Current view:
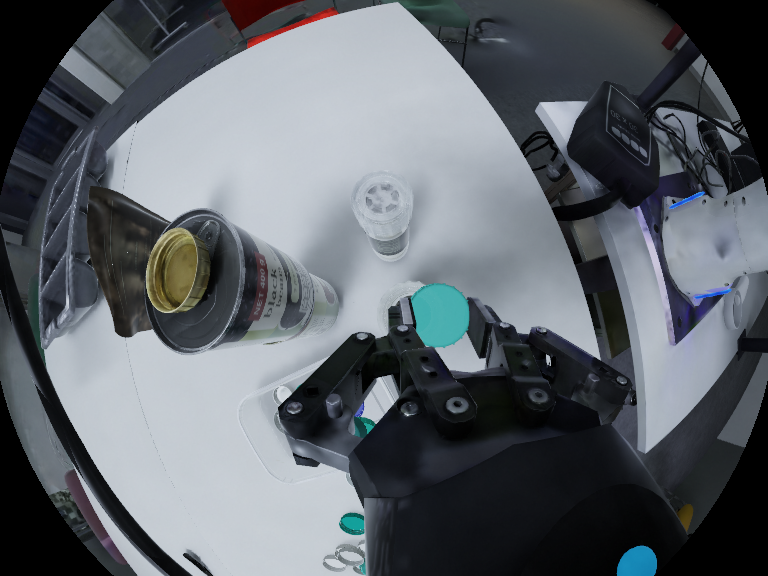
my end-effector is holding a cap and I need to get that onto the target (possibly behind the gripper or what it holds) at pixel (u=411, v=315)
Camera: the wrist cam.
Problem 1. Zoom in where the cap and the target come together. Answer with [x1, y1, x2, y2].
[330, 230, 520, 420]
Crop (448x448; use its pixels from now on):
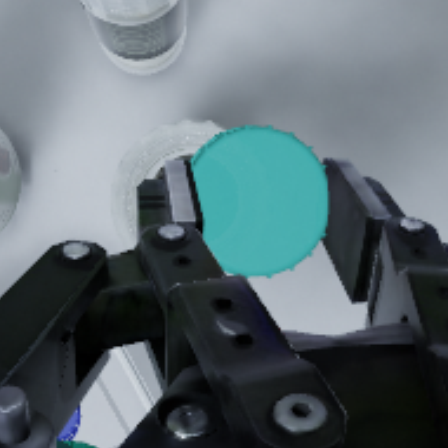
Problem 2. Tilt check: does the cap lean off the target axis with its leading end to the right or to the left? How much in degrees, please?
3.6° left
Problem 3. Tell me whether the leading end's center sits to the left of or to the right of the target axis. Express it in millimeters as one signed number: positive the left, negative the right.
-16.1
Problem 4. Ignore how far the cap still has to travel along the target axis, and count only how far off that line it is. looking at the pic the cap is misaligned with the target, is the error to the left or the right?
to the right
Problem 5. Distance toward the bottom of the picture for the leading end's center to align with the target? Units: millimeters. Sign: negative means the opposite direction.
-0.6
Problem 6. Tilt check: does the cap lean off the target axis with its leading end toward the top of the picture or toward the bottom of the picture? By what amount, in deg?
1.6° up
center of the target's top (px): [191, 200]
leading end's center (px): [252, 201]
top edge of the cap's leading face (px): [251, 126]
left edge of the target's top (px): [108, 200]
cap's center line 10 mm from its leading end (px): [259, 201]
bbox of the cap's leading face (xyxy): [178, 126, 323, 276]
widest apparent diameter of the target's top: 165 px
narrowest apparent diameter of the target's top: 162 px
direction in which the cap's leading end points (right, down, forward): [0.02, 0.09, 1.00]
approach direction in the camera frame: [0.08, 0.12, 0.99]
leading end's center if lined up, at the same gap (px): [192, 199]
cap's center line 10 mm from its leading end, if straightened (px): [256, 200]
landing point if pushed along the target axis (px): [248, 202]
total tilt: 3.9°
